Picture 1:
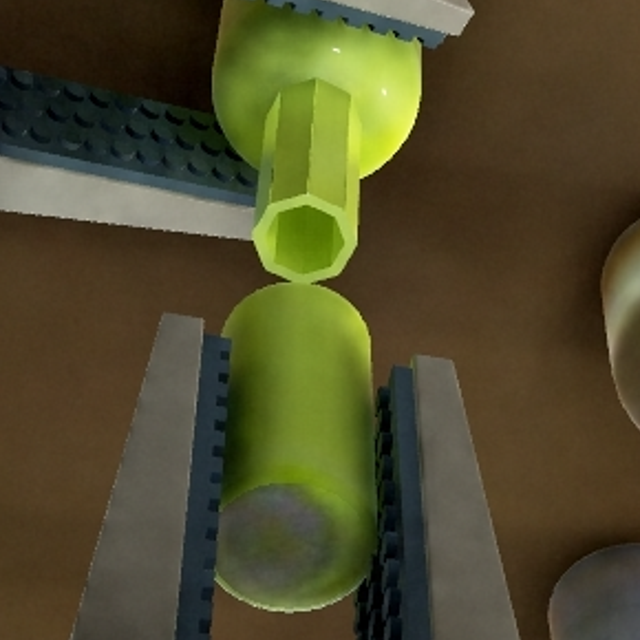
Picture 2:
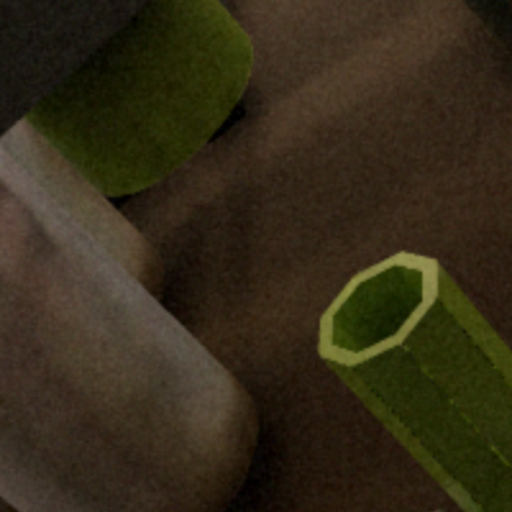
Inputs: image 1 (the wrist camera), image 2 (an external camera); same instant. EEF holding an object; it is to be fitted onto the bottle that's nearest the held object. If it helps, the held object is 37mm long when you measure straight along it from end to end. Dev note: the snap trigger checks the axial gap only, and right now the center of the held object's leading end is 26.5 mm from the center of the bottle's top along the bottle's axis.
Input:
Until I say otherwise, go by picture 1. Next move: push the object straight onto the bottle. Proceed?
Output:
Not yet. Move the object 1.8 mm away from the camera. Then push it straight on.
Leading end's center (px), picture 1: (295, 343)
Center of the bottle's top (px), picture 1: (304, 239)
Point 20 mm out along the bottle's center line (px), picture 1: (298, 326)
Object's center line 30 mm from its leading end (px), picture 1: (290, 505)
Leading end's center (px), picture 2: (175, 119)
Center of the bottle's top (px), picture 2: (375, 308)
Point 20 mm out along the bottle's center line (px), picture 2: (240, 157)
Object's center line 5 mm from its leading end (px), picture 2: (135, 76)
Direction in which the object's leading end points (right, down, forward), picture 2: [0.69, 0.54, 0.49]
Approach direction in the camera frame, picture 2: [0.68, 0.53, 0.51]
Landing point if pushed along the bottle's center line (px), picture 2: (360, 323)
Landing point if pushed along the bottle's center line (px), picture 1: (303, 226)

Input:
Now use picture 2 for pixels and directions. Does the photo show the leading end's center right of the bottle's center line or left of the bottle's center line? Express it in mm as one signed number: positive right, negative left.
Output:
-1.8

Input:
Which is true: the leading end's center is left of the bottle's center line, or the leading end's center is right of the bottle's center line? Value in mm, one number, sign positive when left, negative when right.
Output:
1.8
